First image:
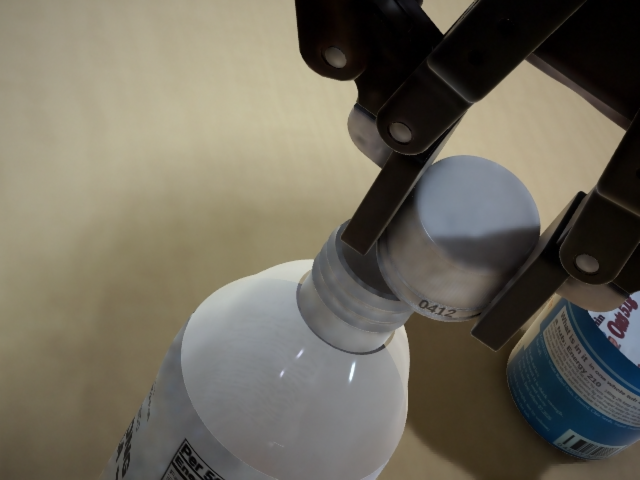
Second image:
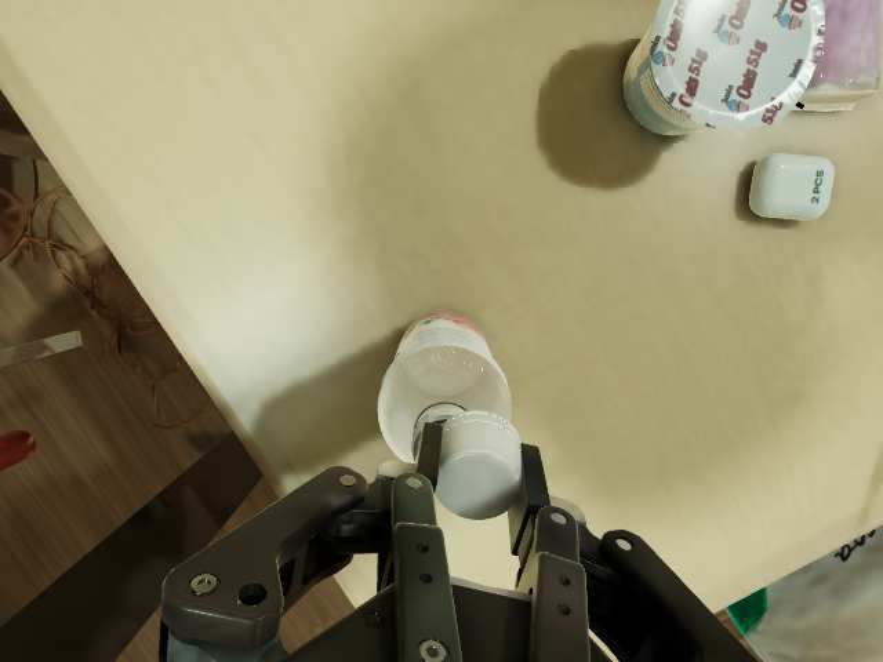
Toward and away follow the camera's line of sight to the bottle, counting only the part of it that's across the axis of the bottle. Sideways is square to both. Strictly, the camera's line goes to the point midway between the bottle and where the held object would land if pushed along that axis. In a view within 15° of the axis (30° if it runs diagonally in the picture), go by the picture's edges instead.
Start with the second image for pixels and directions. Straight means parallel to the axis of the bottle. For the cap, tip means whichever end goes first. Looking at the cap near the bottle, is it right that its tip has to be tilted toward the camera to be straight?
No
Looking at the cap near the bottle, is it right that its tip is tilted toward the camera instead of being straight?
Yes
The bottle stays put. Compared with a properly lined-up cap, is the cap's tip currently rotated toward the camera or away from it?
The tip is rotated 15° toward the camera.
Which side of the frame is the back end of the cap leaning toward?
Left
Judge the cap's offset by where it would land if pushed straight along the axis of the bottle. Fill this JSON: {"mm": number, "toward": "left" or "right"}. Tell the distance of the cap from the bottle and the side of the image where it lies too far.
{"mm": 12.4, "toward": "right"}
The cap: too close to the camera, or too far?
Too close
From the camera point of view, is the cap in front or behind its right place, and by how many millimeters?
In front, 2.2 mm
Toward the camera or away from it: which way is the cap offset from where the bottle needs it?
Toward
